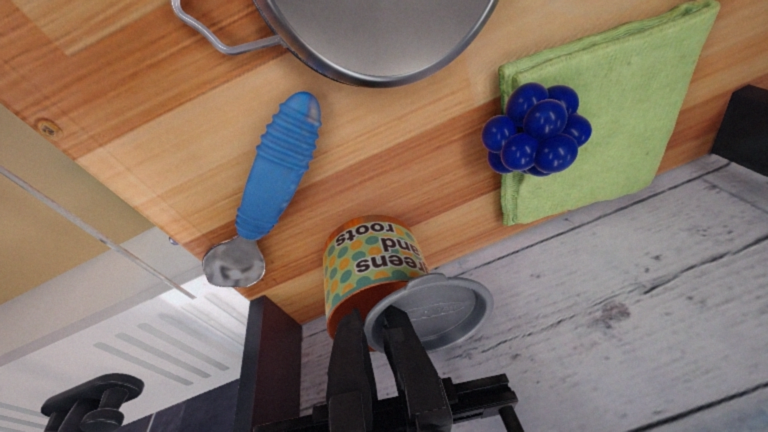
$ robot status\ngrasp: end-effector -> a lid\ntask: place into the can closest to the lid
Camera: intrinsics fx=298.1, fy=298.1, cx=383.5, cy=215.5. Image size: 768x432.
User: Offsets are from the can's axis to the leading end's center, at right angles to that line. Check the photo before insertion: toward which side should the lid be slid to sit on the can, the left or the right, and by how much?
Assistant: The left, 21 mm
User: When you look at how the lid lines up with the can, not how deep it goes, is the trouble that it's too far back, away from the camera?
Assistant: No
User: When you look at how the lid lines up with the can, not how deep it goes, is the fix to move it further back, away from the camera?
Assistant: Yes
